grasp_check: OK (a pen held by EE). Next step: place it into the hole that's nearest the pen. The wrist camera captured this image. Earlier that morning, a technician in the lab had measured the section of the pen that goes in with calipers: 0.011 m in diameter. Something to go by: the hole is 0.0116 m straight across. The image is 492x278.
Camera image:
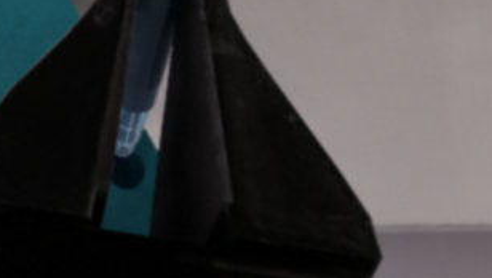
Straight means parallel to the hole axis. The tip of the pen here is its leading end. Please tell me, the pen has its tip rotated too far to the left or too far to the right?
Too far to the right.
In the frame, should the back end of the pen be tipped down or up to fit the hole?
down
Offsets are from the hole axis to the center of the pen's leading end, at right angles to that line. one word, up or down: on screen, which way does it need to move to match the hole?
down
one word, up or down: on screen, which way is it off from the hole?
up
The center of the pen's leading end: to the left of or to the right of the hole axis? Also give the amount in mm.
Left, 3 mm
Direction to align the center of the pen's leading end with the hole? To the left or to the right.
Right
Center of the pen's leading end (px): [118, 162]
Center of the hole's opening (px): [125, 168]
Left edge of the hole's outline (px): [105, 166]
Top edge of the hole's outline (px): [125, 148]
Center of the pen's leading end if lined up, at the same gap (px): [127, 165]
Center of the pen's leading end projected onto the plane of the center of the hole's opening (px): [116, 164]
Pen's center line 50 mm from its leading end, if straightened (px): [171, 79]
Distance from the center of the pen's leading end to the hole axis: 3 mm
